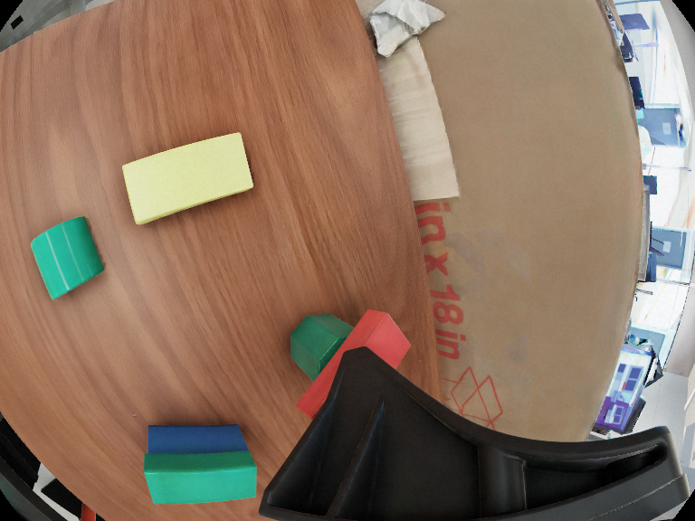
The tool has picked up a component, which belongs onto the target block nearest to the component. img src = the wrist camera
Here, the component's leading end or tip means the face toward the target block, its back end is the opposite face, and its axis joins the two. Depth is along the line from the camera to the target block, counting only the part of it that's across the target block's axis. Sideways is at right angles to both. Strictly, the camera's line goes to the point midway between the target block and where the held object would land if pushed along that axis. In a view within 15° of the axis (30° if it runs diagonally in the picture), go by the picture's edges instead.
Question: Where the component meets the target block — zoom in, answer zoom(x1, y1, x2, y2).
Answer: zoom(250, 270, 430, 450)
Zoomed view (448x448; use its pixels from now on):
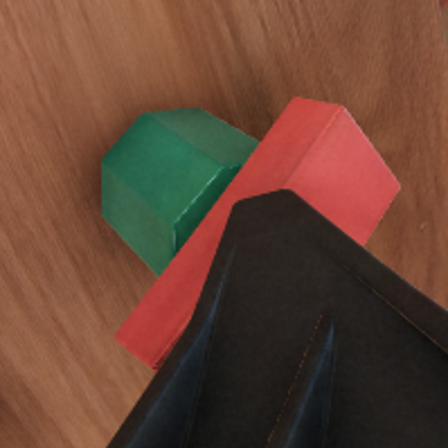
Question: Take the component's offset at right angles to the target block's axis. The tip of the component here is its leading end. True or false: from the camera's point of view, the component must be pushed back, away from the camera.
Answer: True
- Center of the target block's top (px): (249, 241)
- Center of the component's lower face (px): (245, 249)
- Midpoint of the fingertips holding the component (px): (303, 236)
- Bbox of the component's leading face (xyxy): [109, 94, 354, 394]
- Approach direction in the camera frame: [-0.53, -0.13, 0.84]
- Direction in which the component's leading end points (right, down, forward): [-0.62, -0.01, 0.78]
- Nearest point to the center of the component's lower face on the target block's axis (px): (267, 255)
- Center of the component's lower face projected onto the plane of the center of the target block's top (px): (228, 235)
